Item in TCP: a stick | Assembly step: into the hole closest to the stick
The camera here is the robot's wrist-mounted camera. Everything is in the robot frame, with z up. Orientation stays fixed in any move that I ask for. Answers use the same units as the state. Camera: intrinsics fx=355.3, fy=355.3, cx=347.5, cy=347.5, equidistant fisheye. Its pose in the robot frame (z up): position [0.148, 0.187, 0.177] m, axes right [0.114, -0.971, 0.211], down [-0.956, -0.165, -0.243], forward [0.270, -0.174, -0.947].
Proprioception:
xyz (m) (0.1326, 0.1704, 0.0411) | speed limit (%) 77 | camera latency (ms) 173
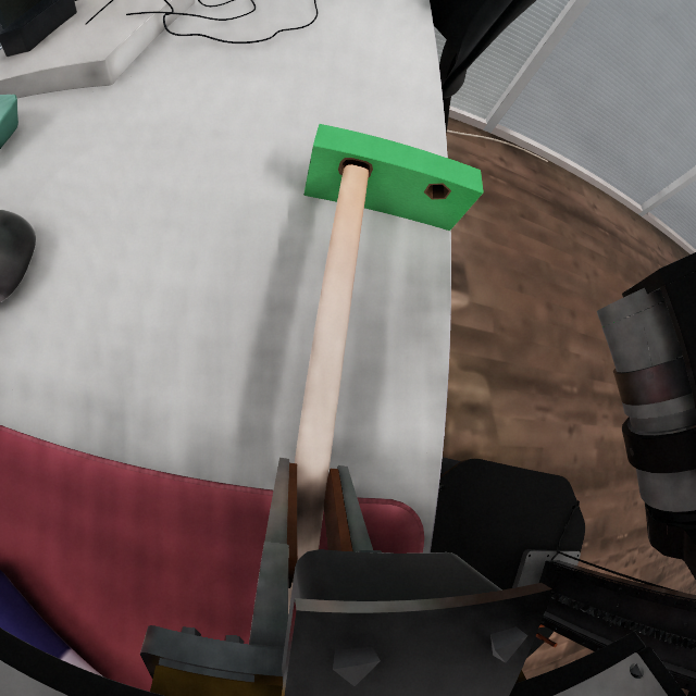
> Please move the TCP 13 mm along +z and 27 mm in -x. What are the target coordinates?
(0.1056, 0.1704, 0.0541)

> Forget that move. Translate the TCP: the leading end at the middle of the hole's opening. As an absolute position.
(0.1386, 0.1705, 0.0382)
